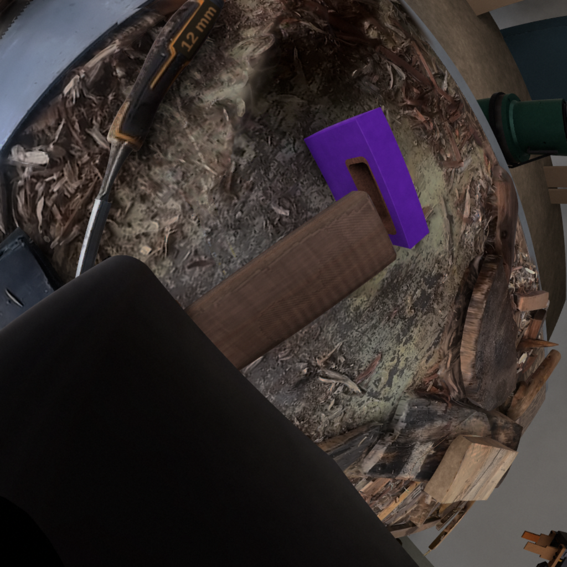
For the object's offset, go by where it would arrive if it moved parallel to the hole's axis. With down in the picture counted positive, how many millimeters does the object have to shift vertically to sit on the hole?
-15.9 mm

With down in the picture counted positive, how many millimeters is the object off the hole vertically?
15.9 mm

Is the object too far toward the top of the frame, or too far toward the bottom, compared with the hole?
Too far toward the bottom

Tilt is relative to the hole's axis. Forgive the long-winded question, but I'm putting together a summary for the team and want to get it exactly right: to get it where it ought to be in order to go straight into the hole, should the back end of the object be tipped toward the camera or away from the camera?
Toward

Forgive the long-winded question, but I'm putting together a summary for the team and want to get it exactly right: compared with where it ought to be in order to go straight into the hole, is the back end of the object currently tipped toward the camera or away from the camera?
Away

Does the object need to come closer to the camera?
No.

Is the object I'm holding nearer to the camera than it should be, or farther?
It's nearer than it should be.

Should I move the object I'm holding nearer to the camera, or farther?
I should move it farther.
